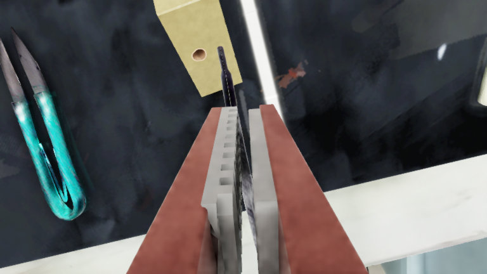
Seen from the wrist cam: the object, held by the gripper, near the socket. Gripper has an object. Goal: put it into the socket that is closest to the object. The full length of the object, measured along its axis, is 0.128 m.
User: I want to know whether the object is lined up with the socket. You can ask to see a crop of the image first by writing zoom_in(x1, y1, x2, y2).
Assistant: zoom_in(150, 0, 290, 140)
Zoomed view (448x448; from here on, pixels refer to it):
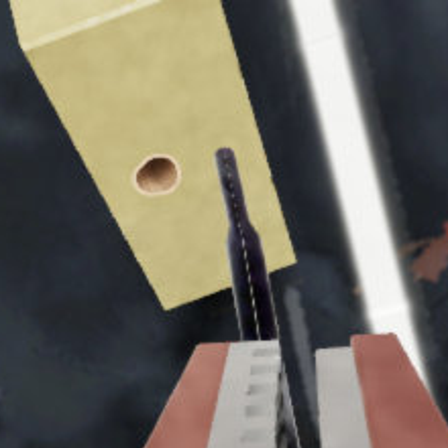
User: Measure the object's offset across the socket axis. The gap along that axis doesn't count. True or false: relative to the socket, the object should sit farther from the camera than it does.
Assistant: True
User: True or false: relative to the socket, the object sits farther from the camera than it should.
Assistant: False
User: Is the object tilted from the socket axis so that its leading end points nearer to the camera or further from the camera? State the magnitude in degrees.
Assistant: Nearer, 16°
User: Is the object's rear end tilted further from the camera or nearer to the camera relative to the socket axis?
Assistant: Further
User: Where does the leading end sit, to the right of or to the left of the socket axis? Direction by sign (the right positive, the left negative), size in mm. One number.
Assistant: 8
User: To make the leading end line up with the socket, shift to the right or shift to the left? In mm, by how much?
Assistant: Left, 8 mm
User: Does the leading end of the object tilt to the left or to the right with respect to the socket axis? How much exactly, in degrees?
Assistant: Right, 6°
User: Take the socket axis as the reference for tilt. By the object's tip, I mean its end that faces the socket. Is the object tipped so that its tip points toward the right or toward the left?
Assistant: Its tip points toward the right.
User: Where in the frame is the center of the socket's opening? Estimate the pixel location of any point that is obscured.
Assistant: (157, 175)
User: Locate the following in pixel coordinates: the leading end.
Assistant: (223, 153)
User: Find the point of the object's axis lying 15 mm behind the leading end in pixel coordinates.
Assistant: (254, 289)
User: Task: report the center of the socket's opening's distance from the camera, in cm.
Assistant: 11.1 cm
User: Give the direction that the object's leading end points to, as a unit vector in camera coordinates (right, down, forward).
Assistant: [-0.22, -0.95, 0.22]
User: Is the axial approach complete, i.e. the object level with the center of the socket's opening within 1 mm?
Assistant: No
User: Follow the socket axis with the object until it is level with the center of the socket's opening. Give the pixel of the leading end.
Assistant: (191, 68)
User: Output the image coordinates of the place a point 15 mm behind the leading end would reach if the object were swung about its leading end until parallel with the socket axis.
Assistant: (264, 261)
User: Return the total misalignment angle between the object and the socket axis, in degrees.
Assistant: 17°
